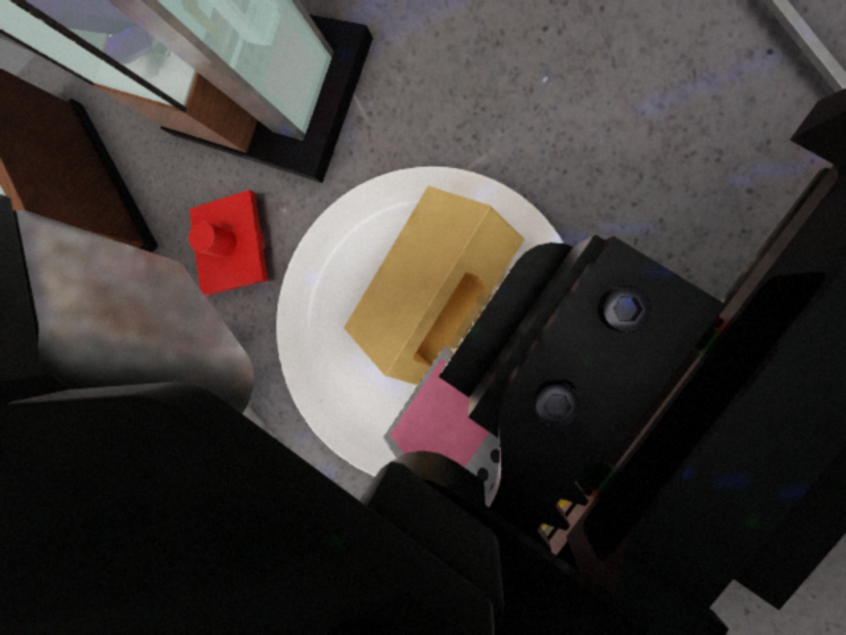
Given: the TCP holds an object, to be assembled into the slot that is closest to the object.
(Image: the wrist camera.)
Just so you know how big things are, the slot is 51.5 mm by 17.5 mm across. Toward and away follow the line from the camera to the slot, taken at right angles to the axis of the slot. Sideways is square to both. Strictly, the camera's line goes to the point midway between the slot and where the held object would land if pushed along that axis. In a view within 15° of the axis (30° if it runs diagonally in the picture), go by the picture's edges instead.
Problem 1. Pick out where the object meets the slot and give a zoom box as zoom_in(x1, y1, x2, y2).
zoom_in(190, 140, 530, 480)
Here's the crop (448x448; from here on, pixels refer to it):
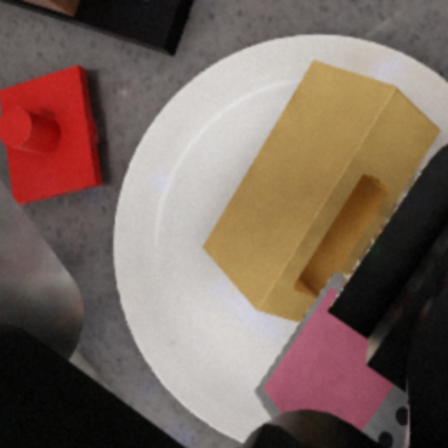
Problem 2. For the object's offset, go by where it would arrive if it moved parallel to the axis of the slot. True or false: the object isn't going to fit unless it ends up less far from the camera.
False
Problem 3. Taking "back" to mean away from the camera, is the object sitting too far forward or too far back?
too far forward
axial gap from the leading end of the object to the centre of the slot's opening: 22 mm
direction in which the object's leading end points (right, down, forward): [-0.53, -0.45, 0.72]
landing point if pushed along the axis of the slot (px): (274, 301)
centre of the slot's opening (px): (342, 238)
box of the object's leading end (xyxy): [250, 267, 360, 396]
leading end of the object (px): (306, 335)
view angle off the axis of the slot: 47°
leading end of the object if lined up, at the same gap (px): (379, 265)
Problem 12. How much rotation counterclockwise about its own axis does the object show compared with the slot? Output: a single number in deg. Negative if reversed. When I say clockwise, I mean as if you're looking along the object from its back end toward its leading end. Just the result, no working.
-1
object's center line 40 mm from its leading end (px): (382, 420)
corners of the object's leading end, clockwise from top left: (332, 267), (360, 280), (282, 396), (250, 391)
